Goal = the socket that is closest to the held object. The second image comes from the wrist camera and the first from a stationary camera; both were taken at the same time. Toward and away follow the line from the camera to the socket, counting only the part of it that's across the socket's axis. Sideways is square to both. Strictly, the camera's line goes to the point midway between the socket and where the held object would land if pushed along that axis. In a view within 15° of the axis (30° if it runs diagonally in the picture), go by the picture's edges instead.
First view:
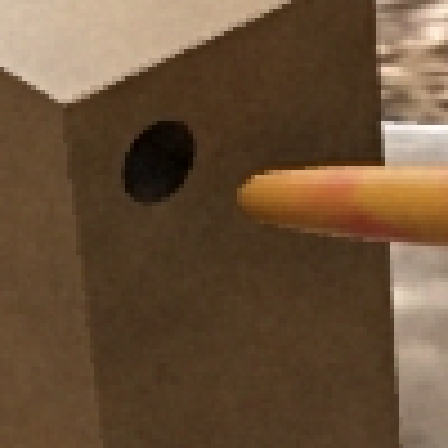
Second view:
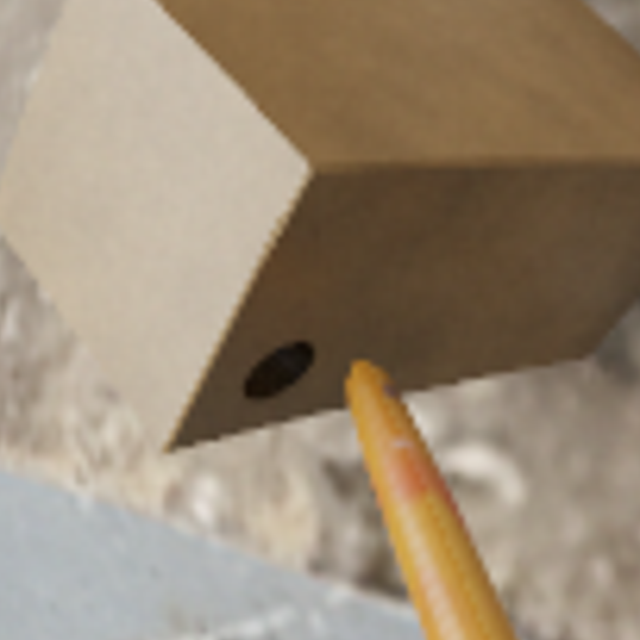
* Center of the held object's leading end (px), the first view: (246, 197)
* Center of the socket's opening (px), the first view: (159, 162)
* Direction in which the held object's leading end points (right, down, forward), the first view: [-0.63, -0.05, 0.78]
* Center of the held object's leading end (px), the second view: (361, 367)
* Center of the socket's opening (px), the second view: (279, 371)
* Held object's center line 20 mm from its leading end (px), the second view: (420, 513)
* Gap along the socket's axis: 5.7 mm
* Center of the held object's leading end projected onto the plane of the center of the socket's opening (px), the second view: (329, 328)
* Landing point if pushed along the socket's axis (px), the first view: (208, 174)

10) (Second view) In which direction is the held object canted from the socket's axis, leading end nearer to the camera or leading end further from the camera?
Further

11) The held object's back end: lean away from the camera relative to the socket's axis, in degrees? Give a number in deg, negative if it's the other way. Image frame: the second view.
-17.3

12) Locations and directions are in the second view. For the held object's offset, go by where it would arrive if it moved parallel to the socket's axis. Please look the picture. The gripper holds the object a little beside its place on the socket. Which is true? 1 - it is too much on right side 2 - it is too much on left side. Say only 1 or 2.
1

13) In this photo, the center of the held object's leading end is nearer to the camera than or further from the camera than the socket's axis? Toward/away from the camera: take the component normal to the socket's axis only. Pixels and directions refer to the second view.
Nearer

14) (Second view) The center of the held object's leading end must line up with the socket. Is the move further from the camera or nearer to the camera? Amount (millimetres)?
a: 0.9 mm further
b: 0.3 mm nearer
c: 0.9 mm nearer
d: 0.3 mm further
a

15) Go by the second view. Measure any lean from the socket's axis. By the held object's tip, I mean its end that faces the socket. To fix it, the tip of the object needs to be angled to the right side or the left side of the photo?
It needs to be angled to the left side.

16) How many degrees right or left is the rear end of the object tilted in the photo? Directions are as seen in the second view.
12.4° left.
